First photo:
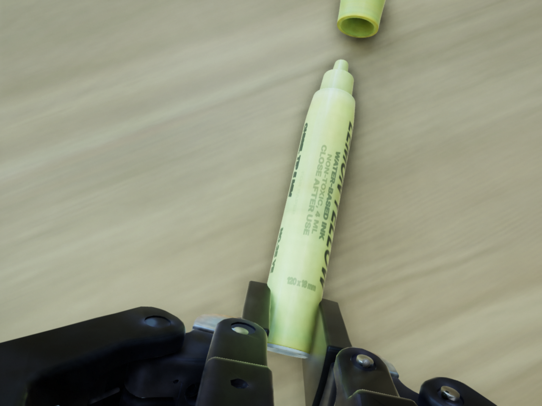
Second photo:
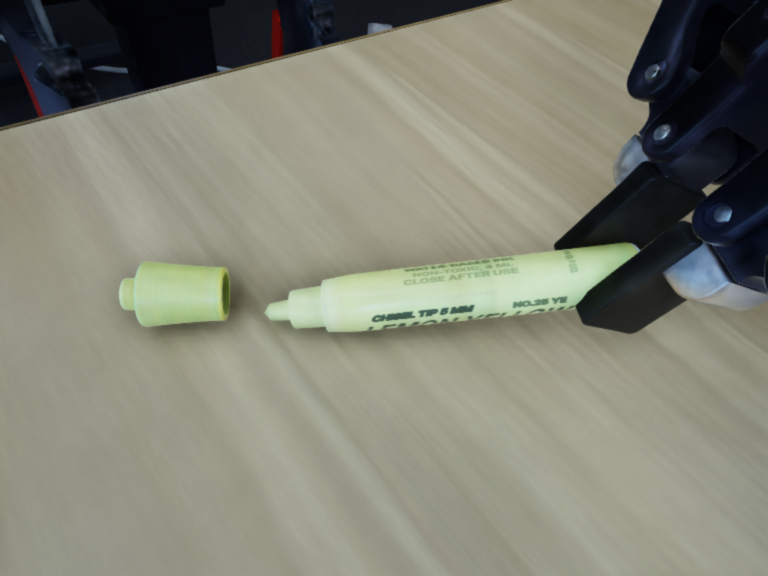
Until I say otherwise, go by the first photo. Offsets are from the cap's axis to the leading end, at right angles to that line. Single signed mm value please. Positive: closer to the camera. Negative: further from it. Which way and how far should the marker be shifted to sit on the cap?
6.5

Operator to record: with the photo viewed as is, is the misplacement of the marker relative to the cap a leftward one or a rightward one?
Leftward

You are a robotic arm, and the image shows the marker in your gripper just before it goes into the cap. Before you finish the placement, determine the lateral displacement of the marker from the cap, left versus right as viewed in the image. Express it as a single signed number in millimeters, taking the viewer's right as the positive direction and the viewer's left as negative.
-3.1 mm

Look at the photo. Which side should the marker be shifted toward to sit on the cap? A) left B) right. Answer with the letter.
B

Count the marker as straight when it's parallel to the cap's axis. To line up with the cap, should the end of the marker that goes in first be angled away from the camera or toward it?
toward

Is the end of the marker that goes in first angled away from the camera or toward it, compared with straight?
away

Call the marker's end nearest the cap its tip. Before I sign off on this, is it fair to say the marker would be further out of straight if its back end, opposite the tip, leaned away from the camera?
No
